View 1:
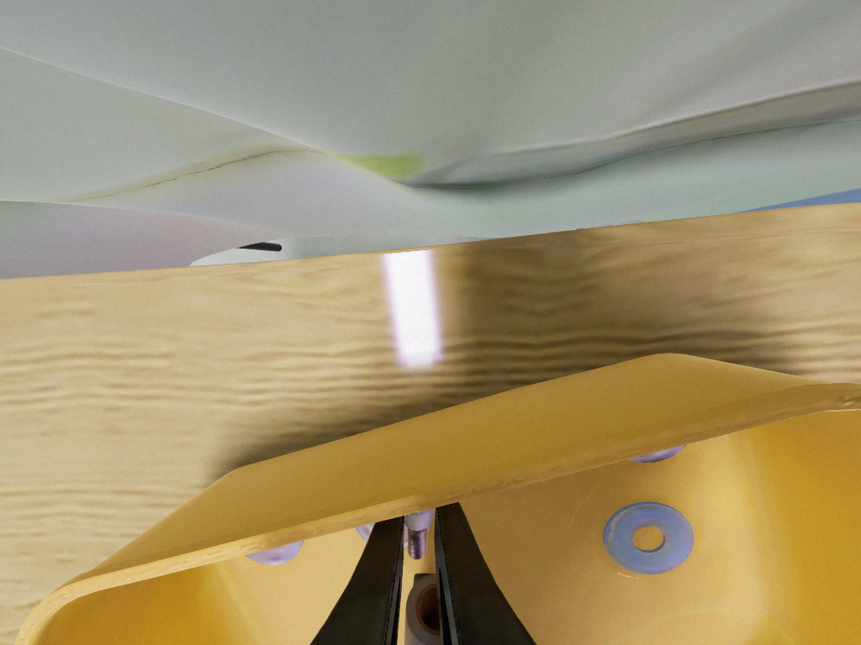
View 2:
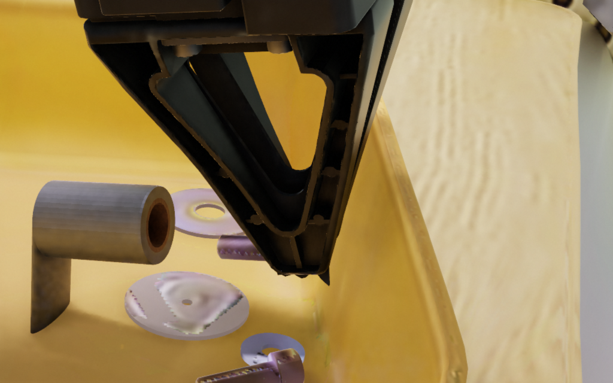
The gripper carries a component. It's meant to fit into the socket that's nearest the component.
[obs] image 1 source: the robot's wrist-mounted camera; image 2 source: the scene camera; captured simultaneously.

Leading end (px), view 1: [417, 550]
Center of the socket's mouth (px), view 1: [437, 607]
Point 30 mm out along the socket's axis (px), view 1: [443, 543]
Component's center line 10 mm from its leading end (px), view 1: [417, 529]
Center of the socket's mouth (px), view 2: [158, 225]
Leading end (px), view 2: [220, 246]
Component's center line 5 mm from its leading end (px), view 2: [239, 247]
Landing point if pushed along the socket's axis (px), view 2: [175, 243]
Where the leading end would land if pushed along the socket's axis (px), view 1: [415, 574]

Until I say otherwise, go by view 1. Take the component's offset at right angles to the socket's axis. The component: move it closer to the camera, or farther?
Closer

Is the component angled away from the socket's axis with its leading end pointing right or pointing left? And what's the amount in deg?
1° right

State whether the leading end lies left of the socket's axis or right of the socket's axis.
Left

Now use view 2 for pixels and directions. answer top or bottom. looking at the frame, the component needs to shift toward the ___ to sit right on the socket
top
